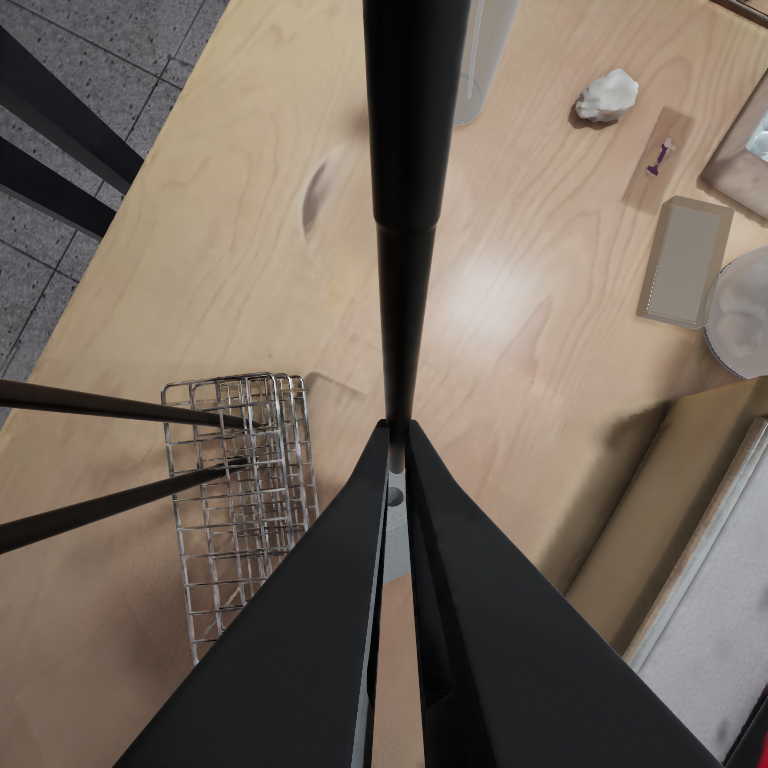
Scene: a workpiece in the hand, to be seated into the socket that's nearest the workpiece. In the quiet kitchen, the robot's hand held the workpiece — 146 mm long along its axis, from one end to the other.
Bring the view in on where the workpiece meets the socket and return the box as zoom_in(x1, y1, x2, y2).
zoom_in(310, 400, 470, 560)
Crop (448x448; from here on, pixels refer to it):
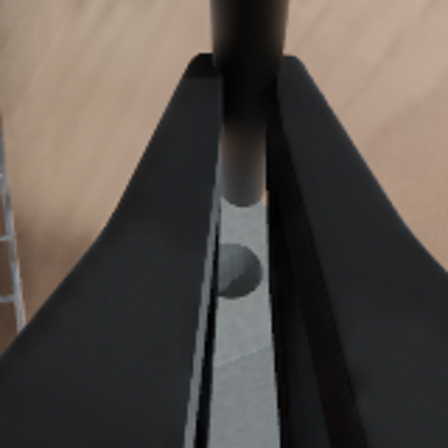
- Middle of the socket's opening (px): [230, 269]
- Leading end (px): [242, 184]
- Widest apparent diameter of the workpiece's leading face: 50 px
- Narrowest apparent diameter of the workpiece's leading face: 48 px
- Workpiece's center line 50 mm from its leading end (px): [250, 43]
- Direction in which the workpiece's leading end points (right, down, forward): [0.02, 0.54, 0.84]
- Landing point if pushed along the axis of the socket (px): [240, 293]

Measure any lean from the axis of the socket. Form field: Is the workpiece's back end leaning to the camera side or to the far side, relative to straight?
The back end leans 26.6° to the camera side.

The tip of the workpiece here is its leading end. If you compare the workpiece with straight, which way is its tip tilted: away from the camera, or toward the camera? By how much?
Away from the camera, 26.6 degrees

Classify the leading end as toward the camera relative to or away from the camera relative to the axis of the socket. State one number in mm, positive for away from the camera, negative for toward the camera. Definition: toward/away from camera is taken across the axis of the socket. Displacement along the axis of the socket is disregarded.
-4.8

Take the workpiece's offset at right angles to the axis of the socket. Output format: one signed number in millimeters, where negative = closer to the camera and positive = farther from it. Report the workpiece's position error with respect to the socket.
-4.8
